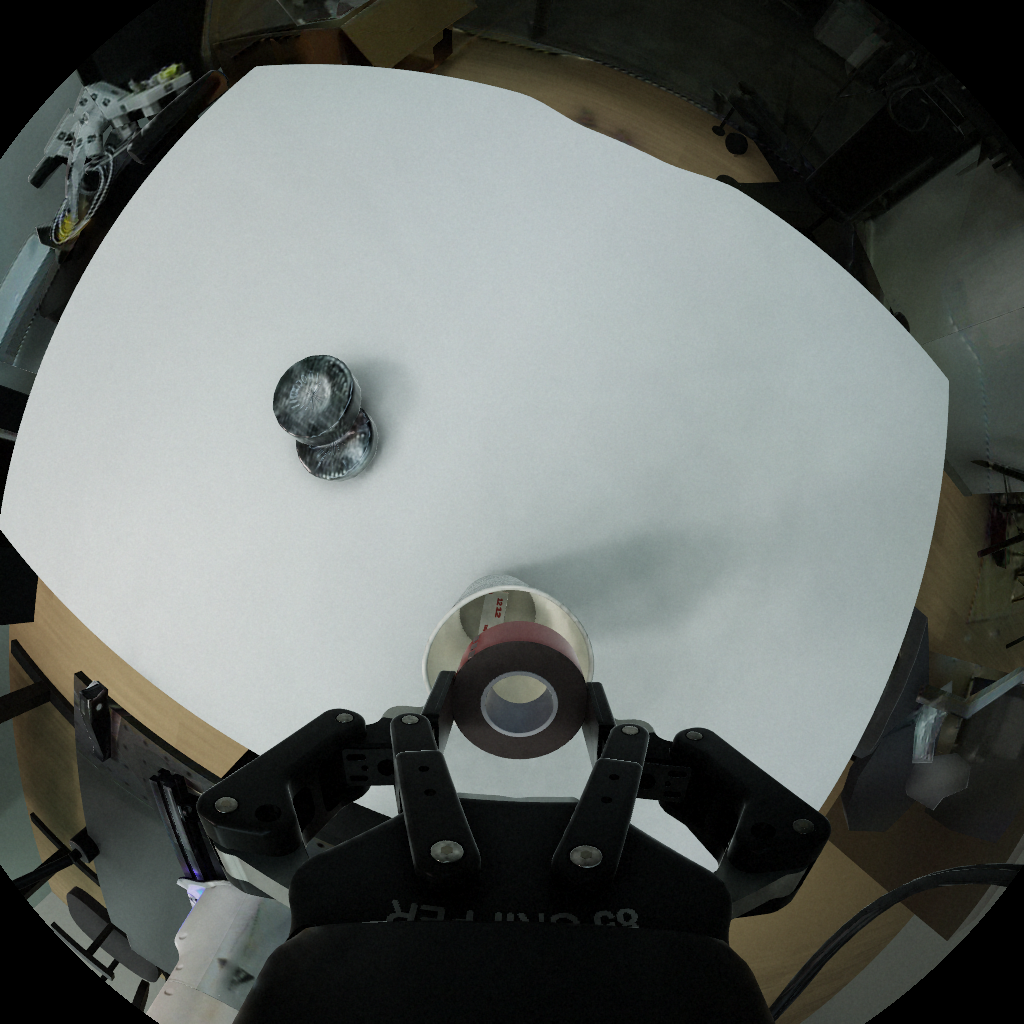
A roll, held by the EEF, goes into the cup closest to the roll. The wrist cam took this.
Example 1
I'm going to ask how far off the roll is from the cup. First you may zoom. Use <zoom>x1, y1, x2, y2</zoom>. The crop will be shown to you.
<zoom>350, 460, 670, 780</zoom>
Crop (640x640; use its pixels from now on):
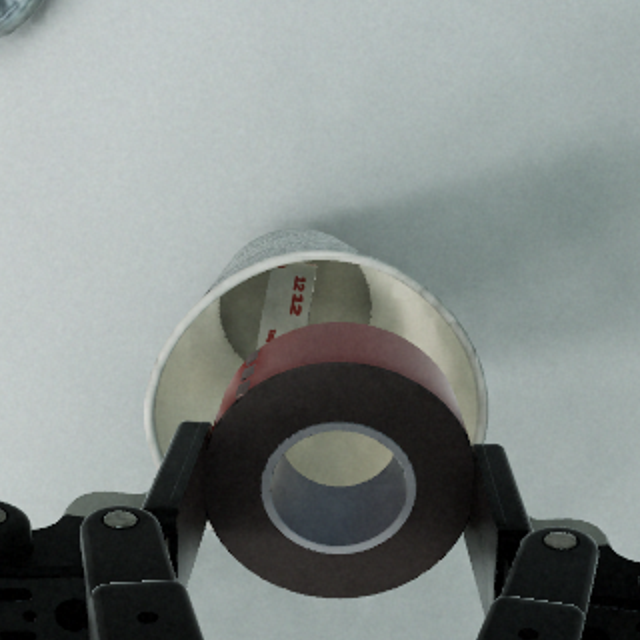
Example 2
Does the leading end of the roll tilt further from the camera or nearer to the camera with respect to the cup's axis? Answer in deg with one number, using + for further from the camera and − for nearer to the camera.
-2
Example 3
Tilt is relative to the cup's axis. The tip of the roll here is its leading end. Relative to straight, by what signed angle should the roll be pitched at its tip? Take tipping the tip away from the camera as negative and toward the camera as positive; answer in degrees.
-2°
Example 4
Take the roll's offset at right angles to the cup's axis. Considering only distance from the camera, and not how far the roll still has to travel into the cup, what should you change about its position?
Move it farther from the camera
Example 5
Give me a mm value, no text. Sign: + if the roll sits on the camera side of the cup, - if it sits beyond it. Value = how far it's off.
8
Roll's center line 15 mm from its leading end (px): (337, 465)
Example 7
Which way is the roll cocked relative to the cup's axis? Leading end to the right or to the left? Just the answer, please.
Right
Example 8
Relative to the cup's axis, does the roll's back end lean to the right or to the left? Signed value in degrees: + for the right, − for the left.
-7
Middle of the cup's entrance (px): (319, 419)
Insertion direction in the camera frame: [-0.08, 0.01, 1.00]
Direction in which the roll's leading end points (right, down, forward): [0.02, -0.05, 1.00]
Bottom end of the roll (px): (338, 434)
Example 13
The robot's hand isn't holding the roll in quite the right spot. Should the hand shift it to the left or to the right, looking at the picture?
It should shift it to the left.
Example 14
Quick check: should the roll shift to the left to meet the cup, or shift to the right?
It should shift to the left.
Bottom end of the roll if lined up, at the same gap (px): (330, 469)
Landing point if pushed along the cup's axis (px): (326, 388)
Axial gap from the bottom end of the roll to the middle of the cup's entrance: 32 mm
